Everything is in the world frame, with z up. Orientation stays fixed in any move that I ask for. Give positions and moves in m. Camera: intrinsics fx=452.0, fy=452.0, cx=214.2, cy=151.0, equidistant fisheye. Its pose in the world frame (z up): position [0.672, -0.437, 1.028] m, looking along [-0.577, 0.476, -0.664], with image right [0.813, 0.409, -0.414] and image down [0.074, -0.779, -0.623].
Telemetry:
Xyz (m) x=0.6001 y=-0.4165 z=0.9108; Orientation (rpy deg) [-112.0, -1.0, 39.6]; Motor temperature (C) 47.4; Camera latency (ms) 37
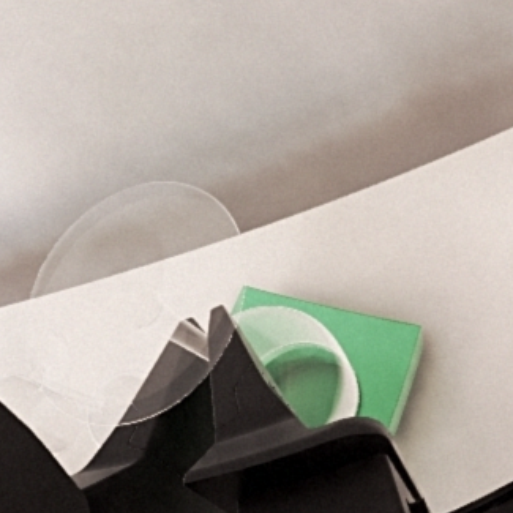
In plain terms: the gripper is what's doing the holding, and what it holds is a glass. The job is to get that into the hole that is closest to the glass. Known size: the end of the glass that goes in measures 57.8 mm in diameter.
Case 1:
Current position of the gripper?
x=0.6001 y=-0.4165 z=0.9108
